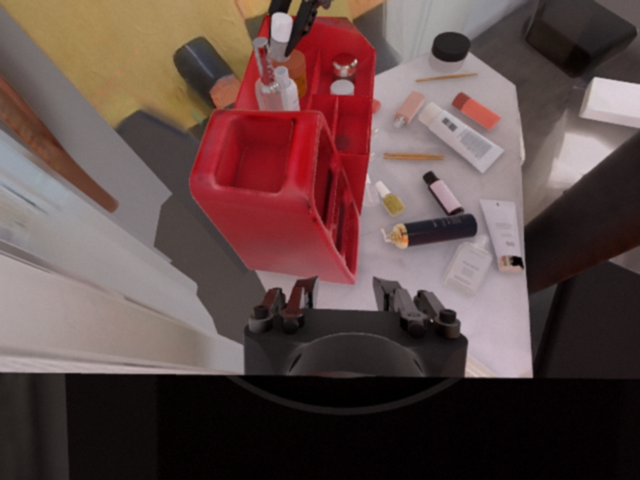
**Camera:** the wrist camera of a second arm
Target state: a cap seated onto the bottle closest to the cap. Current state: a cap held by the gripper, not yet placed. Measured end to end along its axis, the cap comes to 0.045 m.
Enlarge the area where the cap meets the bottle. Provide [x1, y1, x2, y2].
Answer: [220, 10, 320, 110]
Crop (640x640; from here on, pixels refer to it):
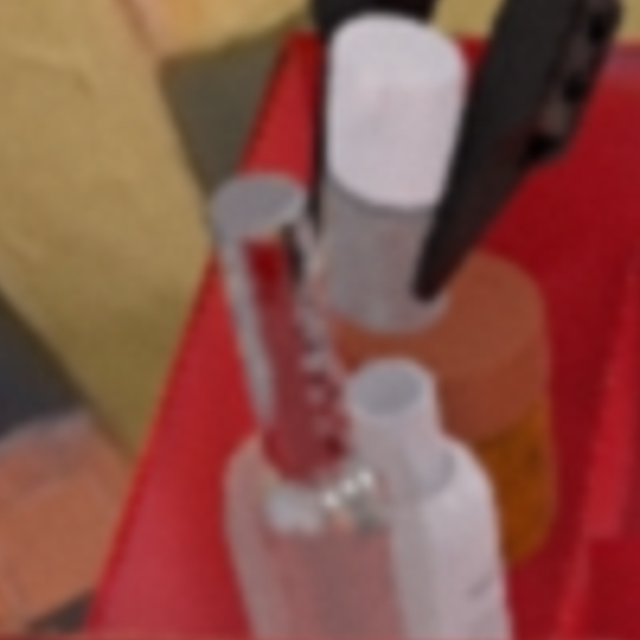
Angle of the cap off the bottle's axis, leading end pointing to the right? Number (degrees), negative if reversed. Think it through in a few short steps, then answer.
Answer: Leading end at [382, 299]
30 mm back along its center line: [393, 136]
If it were straight, that would be at [355, 140]
The difference has a component of 38.4 px to the right
At about 5.38 px/mm, that's 38.4 / 5.38 = 7.1 mm
Its rear end leans asin(7.1 / 30) = 14° that way, so its leading end points to the left
Answer: -14
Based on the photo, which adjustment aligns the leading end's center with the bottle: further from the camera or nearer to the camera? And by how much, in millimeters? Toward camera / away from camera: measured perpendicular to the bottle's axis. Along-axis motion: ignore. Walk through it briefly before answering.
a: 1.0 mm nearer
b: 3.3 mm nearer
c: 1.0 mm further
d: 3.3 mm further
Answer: Leading end at [382, 299], bottle at [386, 390]
Gap along the axis ≈ 21.2 mm
Pushed straight on, it lands at [398, 398]
Its miss has a component of 10.3 px nearer to the camera
Scale that way ≈ 3.09 px/mm
Offset = 10.3 / 3.09 = 3.3 mm
Answer: d
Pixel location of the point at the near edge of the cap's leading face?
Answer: [388, 336]
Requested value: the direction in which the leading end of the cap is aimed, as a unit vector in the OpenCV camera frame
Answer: [-0.18, 0.49, 0.85]
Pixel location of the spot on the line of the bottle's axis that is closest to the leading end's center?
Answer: [369, 290]
